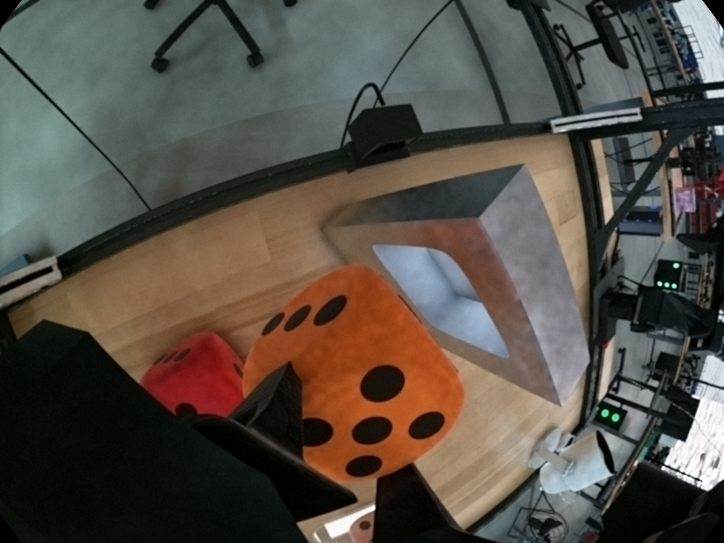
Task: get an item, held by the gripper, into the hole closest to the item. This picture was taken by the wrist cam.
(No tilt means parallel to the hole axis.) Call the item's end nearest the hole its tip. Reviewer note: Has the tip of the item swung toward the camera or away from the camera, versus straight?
The tip has swung 11.3° toward the camera.
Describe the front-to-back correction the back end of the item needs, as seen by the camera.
Leaning toward the camera
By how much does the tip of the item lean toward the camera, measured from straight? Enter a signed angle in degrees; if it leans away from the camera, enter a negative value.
11.3°
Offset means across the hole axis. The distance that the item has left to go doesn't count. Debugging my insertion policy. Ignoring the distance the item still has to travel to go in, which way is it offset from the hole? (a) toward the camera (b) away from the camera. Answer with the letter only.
a
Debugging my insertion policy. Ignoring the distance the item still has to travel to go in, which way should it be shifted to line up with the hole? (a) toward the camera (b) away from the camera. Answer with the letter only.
b
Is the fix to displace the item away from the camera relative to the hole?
Yes
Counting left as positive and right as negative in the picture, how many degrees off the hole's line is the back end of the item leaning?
8.7°
